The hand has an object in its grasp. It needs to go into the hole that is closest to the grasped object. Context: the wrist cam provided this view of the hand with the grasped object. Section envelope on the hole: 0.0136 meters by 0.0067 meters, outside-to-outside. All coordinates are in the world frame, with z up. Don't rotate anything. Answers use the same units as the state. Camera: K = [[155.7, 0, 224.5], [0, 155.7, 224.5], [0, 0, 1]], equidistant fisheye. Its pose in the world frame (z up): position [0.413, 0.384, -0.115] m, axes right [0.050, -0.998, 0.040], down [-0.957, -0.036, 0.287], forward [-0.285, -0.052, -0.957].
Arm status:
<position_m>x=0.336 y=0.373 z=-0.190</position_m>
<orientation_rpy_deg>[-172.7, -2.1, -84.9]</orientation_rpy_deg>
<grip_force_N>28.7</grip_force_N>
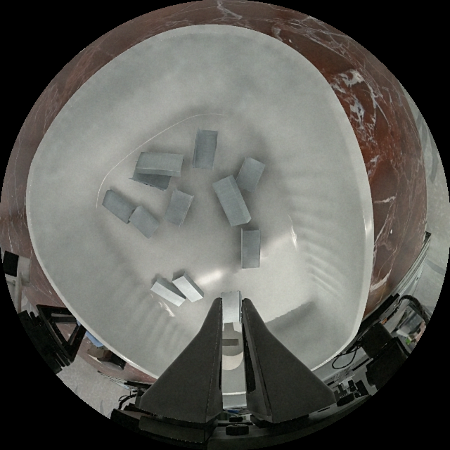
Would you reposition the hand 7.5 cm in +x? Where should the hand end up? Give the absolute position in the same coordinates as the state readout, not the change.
x=0.411 y=0.373 z=-0.190

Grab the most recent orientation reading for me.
[-172.7, -2.1, -84.9]
